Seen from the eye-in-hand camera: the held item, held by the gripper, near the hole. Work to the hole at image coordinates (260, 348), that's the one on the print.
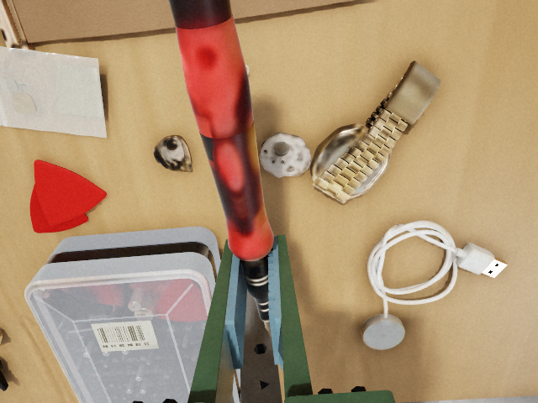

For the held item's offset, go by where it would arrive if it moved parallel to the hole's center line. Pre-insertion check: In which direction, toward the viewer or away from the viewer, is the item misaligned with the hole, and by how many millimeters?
Away from the viewer, 3.1 mm
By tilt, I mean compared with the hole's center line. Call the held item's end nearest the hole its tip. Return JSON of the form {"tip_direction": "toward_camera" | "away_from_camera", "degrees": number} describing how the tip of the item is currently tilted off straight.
{"tip_direction": "away_from_camera", "degrees": 11}
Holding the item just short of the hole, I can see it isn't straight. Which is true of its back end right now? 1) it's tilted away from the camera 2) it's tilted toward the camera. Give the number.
2
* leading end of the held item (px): (271, 337)
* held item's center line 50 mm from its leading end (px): (257, 272)
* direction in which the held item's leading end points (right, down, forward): [0.12, 0.75, 0.65]
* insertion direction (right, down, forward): [0.14, 0.86, 0.49]
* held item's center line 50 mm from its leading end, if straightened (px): (255, 256)
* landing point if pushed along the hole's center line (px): (272, 340)
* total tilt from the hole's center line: 11°
